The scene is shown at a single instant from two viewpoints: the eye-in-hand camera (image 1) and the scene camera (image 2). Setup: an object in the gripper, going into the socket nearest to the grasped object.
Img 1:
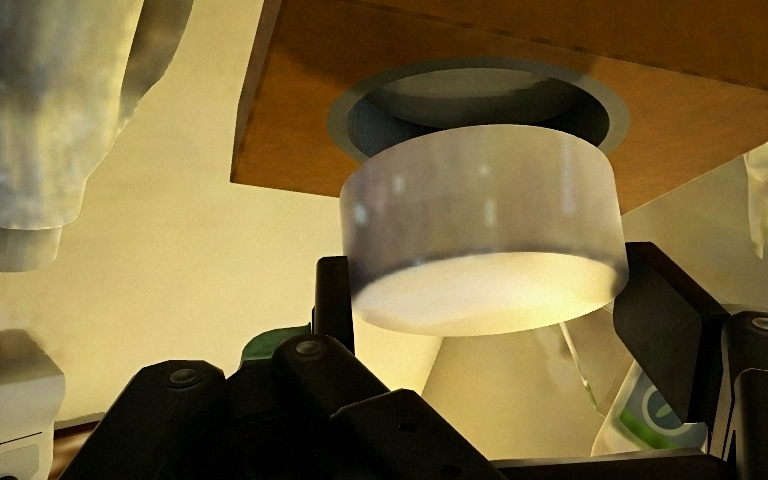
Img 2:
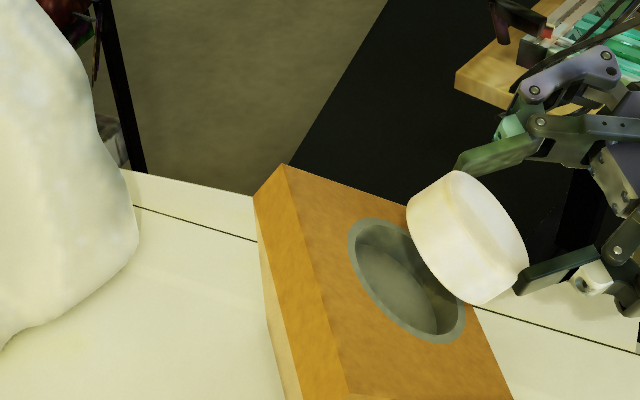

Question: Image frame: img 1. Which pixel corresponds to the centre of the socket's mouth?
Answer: (474, 133)

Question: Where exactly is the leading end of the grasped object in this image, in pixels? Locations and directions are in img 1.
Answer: (473, 190)

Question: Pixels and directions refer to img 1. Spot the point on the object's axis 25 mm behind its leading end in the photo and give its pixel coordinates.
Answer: (485, 294)

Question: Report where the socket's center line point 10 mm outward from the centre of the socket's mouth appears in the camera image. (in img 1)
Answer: (474, 170)

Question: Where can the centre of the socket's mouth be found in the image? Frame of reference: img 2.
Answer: (407, 277)

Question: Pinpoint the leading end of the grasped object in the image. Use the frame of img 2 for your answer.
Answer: (446, 250)

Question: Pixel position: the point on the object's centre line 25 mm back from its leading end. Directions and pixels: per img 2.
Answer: (487, 223)

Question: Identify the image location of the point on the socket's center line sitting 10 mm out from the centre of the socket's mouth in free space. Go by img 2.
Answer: (421, 265)

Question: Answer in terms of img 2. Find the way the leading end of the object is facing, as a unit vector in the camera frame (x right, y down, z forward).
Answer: [-0.69, 0.54, 0.47]

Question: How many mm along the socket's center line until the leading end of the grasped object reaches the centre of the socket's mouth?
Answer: 19.9 mm

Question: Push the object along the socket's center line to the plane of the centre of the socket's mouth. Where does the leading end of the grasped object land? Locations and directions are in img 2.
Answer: (420, 274)

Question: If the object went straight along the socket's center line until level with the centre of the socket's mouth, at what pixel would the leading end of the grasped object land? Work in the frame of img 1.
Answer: (474, 112)

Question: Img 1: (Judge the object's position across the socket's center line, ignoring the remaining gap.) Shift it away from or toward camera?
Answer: Away

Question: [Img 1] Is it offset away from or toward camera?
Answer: Toward

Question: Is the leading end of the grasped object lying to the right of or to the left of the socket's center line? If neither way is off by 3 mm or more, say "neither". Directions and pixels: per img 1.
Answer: neither

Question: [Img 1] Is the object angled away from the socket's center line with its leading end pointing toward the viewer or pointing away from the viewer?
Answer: Away

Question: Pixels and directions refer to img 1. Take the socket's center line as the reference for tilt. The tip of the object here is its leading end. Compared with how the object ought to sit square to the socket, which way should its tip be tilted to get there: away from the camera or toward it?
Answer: Toward it

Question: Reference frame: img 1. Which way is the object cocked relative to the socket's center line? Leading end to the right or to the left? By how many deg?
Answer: Left, 6°

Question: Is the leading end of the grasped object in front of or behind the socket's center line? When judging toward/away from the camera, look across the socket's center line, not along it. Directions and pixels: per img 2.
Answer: Behind

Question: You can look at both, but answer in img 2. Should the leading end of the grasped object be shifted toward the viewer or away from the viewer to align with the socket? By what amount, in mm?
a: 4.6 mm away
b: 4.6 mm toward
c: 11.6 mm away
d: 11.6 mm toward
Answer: d
